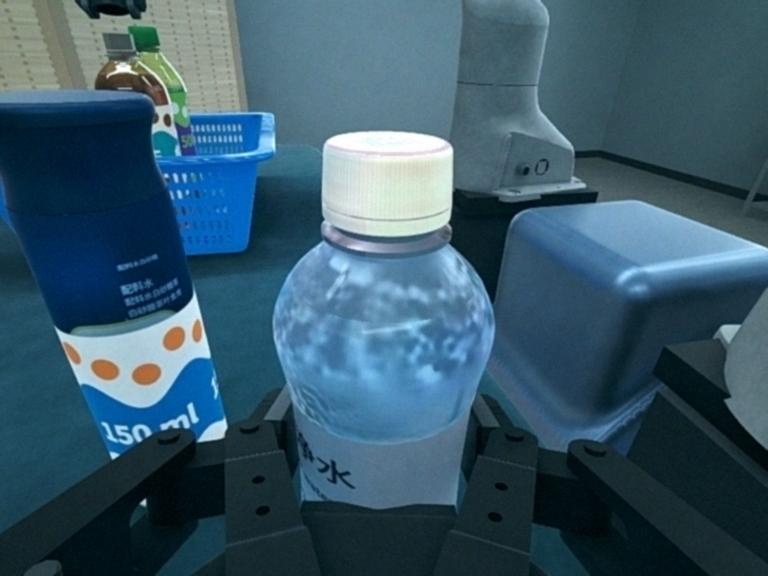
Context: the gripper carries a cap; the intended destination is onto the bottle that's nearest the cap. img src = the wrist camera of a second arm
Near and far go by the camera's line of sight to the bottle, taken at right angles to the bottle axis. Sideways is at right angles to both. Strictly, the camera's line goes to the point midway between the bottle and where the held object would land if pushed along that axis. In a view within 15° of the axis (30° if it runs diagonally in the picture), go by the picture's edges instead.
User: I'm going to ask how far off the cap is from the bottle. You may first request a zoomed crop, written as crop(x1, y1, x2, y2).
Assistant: crop(60, 0, 160, 100)
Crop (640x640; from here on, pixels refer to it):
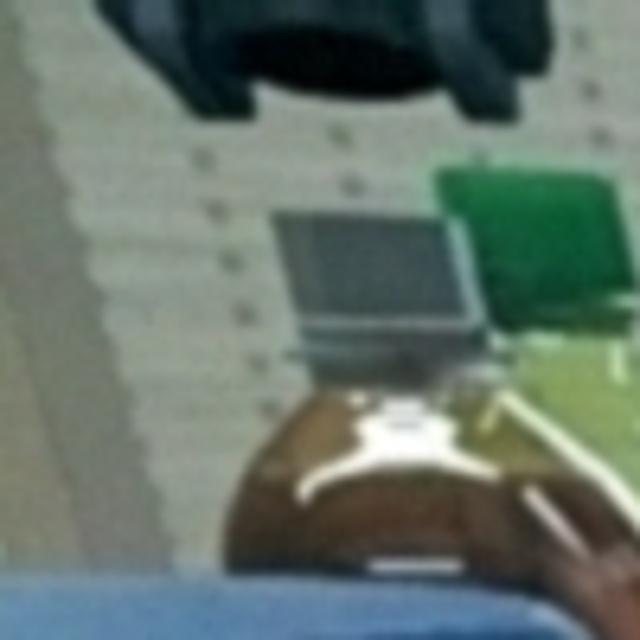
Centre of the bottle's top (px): x=366, y=216
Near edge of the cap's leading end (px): x=324, y=22
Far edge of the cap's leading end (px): x=342, y=102
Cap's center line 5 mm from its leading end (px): x=325, y=24
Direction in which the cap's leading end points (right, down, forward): [0.07, 0.96, 0.26]
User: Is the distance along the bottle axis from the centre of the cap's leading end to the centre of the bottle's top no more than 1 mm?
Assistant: No
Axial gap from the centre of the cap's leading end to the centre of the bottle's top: 18.8 mm
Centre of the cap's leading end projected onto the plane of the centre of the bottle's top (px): x=371, y=217
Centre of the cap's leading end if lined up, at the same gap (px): x=327, y=60
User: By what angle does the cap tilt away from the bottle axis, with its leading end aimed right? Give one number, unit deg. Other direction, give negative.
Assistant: -2.0
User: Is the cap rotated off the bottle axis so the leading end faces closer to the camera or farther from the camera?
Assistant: Closer
